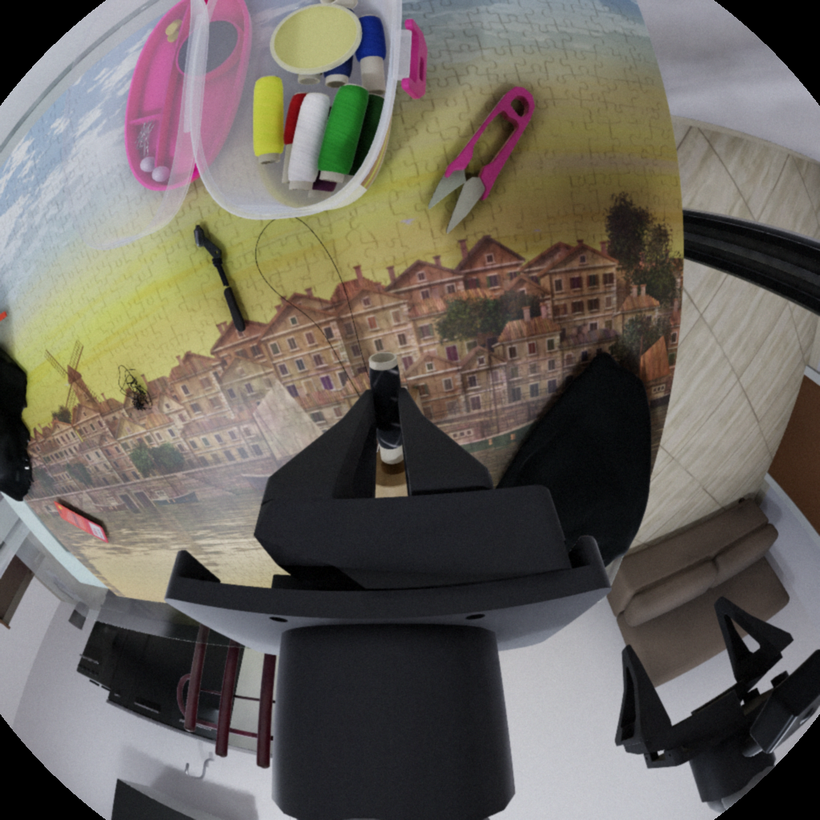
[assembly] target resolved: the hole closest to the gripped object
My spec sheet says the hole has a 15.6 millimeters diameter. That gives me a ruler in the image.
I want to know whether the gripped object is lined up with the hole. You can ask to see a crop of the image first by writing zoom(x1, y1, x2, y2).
zoom(330, 380, 460, 510)
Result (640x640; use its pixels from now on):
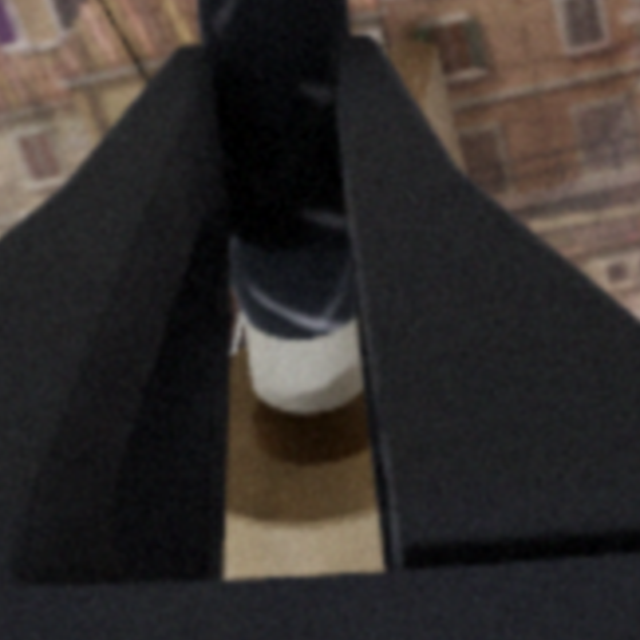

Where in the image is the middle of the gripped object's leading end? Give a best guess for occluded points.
(310, 374)

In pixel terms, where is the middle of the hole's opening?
(327, 410)

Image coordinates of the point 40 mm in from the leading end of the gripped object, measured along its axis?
(273, 16)

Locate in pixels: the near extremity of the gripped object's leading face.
(322, 411)

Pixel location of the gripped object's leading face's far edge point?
(299, 339)

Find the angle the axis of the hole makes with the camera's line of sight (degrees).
51°

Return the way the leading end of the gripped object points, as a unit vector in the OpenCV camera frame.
[0.05, 0.85, 0.53]

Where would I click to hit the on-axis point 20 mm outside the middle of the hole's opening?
(276, 251)

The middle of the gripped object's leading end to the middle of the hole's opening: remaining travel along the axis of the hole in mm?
3.4 mm

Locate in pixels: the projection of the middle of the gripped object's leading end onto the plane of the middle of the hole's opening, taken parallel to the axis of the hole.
(318, 400)

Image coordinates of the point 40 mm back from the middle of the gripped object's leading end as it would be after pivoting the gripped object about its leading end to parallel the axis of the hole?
(201, 26)

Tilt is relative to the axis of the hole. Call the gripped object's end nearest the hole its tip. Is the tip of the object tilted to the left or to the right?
The tip is tilted to the left.

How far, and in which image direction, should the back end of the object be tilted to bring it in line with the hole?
9° to the left

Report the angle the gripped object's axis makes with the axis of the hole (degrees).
9°

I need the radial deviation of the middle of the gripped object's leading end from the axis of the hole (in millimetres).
2.0 mm
